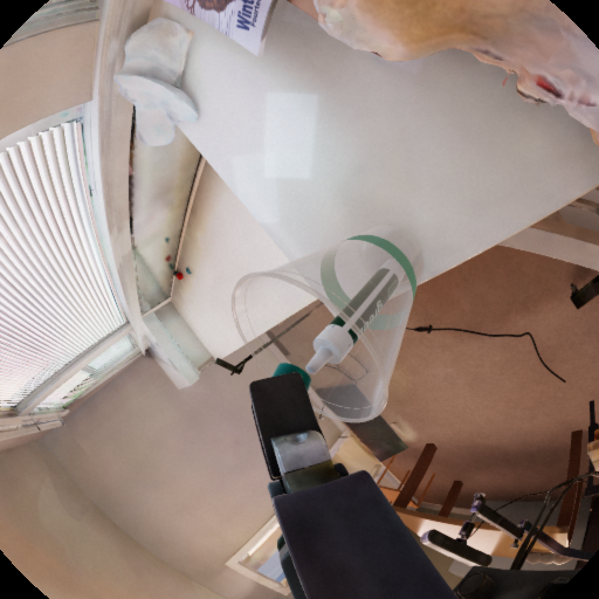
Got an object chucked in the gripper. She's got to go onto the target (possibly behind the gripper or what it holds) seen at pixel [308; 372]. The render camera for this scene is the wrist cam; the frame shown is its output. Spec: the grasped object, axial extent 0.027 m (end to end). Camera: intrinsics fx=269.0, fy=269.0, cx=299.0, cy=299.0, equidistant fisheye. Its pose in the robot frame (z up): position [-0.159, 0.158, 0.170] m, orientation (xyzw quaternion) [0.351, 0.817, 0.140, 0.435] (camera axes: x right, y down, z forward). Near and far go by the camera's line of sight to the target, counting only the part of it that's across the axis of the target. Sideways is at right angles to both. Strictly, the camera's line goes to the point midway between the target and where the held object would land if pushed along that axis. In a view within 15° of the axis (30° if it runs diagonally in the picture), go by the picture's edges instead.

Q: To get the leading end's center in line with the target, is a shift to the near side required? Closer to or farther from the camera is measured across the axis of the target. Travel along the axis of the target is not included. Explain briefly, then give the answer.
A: Leading end at [294, 373], target at [308, 372]
Gap along the axis ≈ 7.5 mm
Pushed straight on, it lands at [304, 362]
Its miss has a component of 4.2 px to the near side
Scale that way ≈ 0.93 px/mm
Offset = 4.2 / 0.93 = 4.5 mm
=> no
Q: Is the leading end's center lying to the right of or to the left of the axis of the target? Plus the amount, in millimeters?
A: left, 4.5 mm
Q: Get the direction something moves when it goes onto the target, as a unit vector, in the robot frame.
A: [0.00, 0.00, -1.00]
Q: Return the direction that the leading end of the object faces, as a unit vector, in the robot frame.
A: [0.07, -0.30, -0.95]
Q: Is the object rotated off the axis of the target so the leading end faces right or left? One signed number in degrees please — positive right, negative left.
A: -18
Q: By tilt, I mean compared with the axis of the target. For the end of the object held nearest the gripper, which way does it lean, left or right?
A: right
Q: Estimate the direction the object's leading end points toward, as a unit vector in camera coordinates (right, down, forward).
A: [0.35, -0.69, 0.63]
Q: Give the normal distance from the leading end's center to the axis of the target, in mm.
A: 6.4 mm
